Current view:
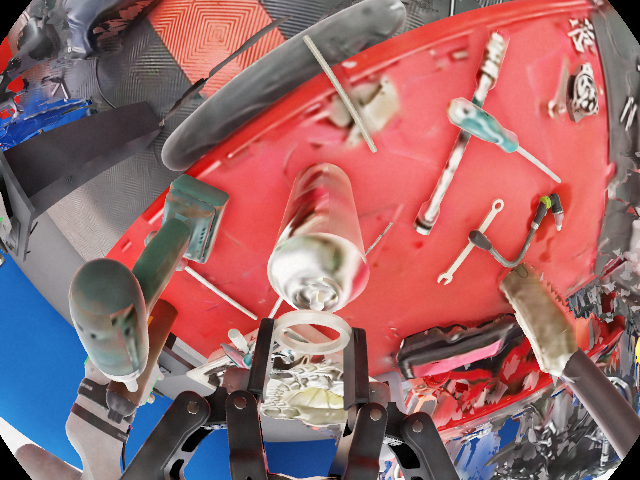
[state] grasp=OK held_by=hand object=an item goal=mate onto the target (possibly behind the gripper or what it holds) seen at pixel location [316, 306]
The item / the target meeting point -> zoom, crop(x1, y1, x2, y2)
crop(250, 250, 380, 380)
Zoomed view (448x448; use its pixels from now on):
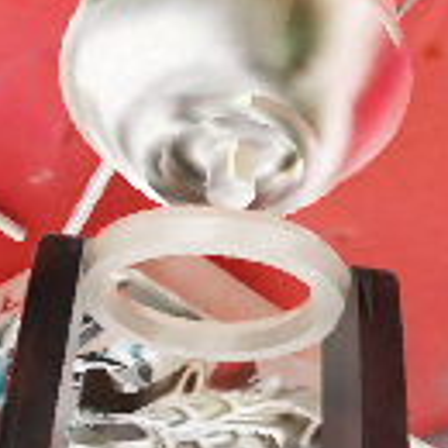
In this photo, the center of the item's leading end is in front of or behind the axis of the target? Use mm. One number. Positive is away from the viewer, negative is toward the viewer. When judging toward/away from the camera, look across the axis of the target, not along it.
-2.5
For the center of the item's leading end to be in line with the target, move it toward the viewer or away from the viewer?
Away
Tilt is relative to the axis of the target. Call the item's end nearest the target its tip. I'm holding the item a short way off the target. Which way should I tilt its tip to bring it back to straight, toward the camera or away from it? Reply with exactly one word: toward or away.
away
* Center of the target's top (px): x=230, y=193
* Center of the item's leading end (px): x=213, y=276
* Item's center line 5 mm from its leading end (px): x=211, y=305
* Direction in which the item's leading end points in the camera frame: [0.05, -0.65, 0.76]
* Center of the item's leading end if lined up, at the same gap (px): x=225, y=286
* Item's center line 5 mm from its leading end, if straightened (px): x=211, y=303
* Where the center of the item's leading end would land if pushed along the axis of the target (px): x=218, y=183
